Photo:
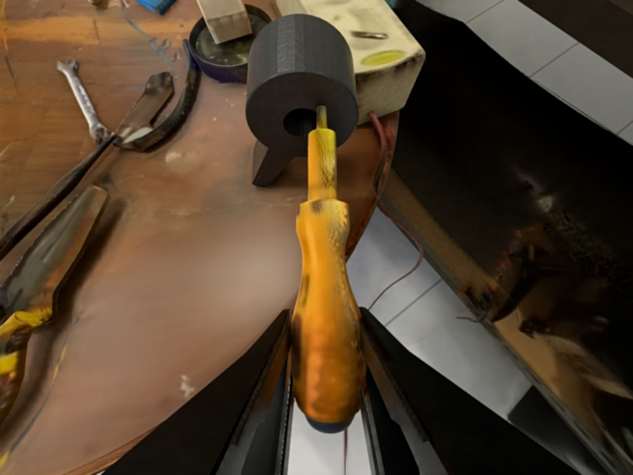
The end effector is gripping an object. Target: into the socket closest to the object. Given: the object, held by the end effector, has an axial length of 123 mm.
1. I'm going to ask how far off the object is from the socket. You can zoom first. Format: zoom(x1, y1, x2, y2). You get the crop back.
zoom(220, 10, 430, 220)
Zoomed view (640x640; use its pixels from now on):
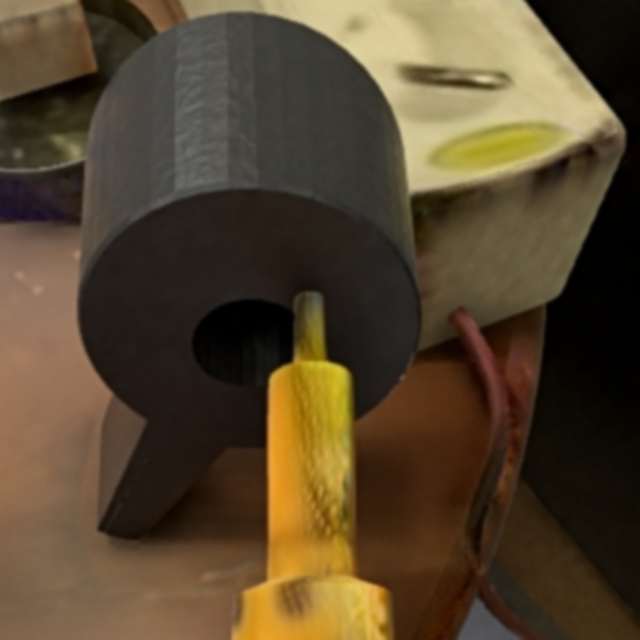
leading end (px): (309, 300)
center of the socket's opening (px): (252, 348)
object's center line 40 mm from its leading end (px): (314, 596)
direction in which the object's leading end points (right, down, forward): [-0.02, -1.00, 0.03]
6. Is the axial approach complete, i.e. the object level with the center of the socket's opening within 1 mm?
yes
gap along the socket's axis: 0.7 mm
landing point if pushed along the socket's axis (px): (309, 296)
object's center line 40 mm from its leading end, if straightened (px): (323, 572)
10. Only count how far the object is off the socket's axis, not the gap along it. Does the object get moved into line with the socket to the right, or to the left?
left
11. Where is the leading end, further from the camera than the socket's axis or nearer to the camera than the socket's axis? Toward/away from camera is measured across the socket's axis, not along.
nearer
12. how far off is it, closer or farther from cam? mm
closer, 8.9 mm
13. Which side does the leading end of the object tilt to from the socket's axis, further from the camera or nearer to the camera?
nearer
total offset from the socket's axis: 12.1 mm
